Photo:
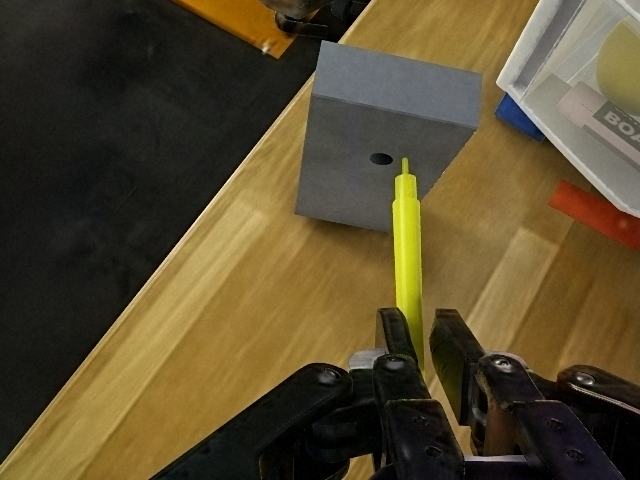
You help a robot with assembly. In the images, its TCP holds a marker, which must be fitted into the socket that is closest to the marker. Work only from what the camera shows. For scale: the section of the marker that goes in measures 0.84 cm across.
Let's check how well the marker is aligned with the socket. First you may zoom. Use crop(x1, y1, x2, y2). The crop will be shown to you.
crop(340, 90, 490, 240)
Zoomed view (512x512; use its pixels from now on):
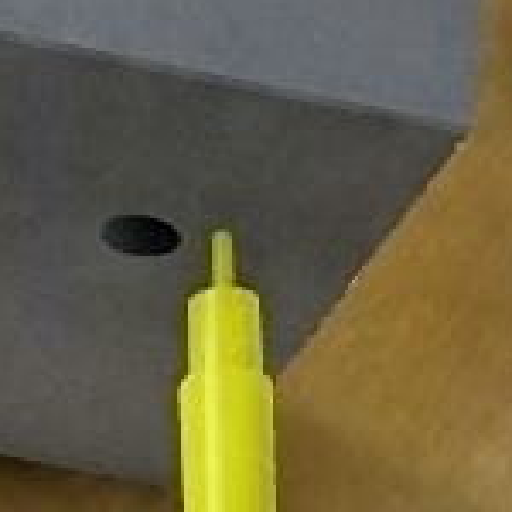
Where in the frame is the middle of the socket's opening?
(140, 236)
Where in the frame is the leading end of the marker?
(221, 232)
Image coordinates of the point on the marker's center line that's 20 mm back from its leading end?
(226, 382)
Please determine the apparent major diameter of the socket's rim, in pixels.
81
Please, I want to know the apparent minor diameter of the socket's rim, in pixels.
40
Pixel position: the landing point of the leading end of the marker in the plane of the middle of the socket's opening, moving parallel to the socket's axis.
(227, 182)
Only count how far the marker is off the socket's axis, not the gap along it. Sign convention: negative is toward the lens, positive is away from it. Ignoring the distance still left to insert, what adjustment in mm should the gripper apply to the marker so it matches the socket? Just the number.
15.4
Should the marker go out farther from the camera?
Yes
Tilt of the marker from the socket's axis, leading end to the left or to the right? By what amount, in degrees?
8° left
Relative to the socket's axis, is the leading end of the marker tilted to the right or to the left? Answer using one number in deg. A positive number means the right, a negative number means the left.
-8
